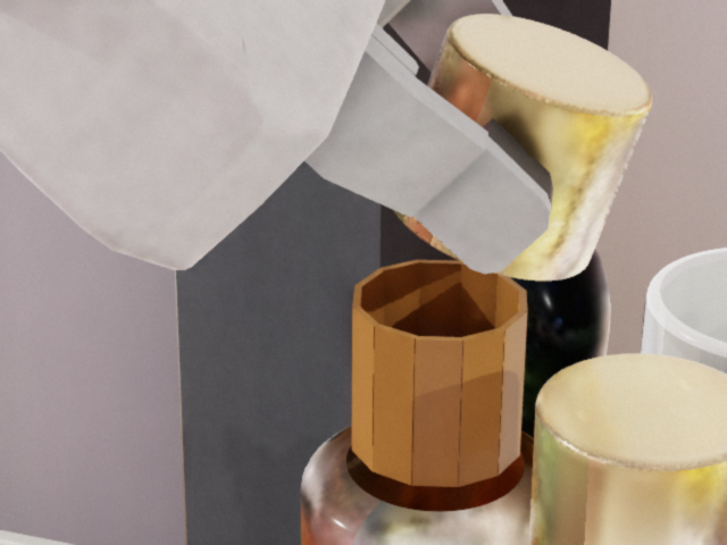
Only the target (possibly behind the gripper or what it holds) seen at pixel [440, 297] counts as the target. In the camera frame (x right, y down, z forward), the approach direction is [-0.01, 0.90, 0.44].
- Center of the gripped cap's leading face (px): (489, 224)
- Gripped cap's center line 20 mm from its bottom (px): (524, 131)
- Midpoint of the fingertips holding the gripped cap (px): (539, 179)
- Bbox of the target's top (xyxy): [353, 259, 528, 339]
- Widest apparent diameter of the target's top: 176 px
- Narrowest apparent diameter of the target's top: 80 px
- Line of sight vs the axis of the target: 63.0 degrees
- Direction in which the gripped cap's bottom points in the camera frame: [-0.29, 0.84, 0.45]
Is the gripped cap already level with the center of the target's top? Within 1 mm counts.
No
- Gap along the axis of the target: 16.2 mm
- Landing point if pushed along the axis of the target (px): (486, 300)
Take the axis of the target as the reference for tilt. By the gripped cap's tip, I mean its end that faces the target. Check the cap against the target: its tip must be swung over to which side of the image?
Right
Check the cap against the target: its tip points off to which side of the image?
Left
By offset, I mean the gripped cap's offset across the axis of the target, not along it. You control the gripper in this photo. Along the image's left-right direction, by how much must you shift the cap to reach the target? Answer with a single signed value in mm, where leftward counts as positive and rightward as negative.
+8.8 mm
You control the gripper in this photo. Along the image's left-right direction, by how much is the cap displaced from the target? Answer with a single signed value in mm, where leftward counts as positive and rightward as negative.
-8.8 mm
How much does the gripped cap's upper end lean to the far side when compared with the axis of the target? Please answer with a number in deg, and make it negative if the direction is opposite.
-1.0
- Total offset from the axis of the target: 8.9 mm
